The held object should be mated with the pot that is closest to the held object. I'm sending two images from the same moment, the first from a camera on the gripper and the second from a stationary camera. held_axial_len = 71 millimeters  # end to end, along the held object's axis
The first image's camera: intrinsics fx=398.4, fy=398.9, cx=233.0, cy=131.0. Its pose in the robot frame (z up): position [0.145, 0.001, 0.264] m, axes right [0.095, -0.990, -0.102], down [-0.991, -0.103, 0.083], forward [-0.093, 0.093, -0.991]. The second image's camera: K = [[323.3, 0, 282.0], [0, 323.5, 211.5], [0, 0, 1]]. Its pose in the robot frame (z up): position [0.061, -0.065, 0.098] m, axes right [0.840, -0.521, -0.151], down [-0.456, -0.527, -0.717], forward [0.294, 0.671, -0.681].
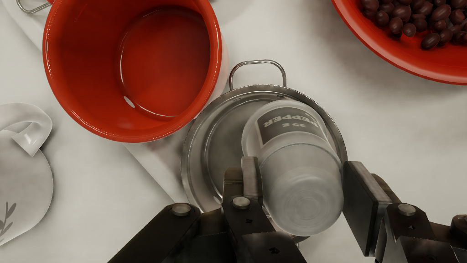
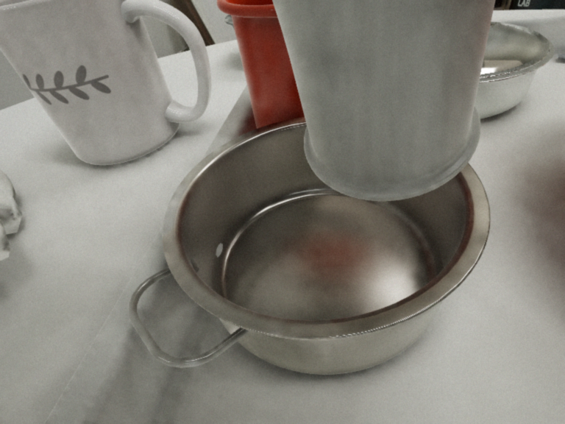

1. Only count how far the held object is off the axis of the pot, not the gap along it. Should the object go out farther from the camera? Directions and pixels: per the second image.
No
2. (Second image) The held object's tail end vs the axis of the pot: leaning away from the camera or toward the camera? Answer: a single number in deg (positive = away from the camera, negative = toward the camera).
-15
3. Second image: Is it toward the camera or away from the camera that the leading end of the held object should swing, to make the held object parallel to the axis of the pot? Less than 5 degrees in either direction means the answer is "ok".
toward
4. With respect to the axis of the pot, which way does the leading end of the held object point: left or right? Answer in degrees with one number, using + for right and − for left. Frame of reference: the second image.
6
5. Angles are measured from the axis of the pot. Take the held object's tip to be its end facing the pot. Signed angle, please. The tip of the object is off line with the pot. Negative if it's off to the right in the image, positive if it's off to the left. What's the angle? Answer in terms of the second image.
-6°
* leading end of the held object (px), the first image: (284, 140)
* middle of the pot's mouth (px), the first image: (262, 168)
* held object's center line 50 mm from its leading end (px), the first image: (298, 182)
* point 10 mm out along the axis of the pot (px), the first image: (262, 171)
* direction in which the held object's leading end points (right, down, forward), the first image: [-0.01, -0.34, 0.94]
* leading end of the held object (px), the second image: (385, 134)
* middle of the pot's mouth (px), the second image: (313, 189)
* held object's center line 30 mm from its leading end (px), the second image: (381, 33)
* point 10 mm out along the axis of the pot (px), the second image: (310, 163)
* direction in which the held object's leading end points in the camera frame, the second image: [0.29, 0.51, 0.81]
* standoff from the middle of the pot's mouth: 15.7 mm
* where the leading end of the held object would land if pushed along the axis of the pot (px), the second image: (381, 177)
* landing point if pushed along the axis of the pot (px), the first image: (283, 137)
